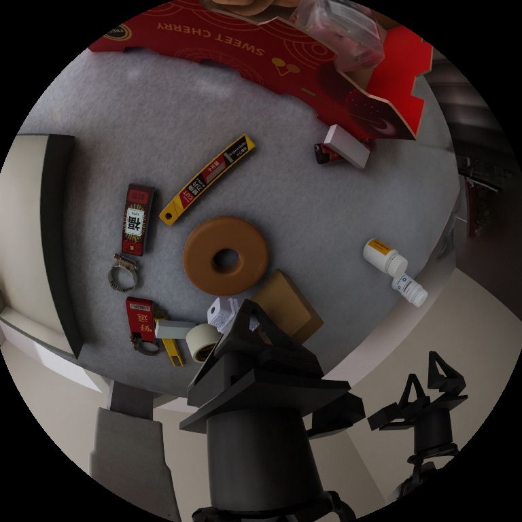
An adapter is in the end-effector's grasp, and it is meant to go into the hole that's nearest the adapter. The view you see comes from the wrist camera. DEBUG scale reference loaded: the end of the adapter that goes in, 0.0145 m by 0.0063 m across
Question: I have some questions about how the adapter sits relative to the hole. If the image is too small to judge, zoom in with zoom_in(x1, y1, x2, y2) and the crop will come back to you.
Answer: zoom_in(210, 270, 310, 370)
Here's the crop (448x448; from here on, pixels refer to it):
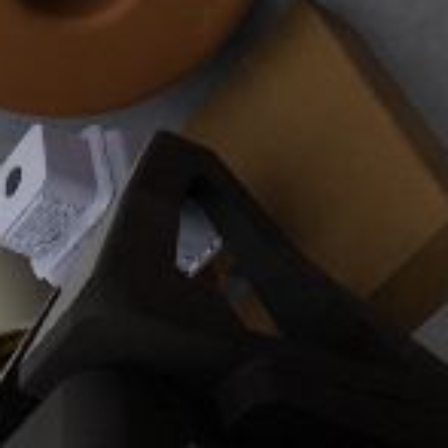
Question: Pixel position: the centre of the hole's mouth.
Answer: (253, 263)
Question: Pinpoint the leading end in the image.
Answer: (231, 256)
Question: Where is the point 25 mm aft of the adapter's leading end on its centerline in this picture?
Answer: (139, 226)
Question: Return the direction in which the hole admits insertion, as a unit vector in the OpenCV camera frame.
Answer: [0.73, 0.47, 0.50]
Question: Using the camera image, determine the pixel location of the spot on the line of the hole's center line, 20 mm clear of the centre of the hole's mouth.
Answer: (186, 238)
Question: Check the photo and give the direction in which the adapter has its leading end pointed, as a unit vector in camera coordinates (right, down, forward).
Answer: [0.75, 0.43, 0.50]
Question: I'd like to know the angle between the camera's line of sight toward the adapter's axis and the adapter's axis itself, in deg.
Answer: 52
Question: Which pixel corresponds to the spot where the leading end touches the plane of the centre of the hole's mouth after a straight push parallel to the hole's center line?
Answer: (252, 264)
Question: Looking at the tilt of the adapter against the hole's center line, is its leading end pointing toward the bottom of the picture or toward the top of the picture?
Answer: Up
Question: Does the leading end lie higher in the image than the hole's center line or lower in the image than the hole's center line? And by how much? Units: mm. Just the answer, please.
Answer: 0 mm
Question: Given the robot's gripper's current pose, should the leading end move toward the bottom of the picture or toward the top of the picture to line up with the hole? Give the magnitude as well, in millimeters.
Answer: 0 mm
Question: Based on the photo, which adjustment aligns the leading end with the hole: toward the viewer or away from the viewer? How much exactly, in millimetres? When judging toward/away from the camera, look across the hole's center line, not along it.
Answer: 0 mm
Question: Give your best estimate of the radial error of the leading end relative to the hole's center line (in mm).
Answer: 0
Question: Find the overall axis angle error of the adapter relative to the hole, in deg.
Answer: 3
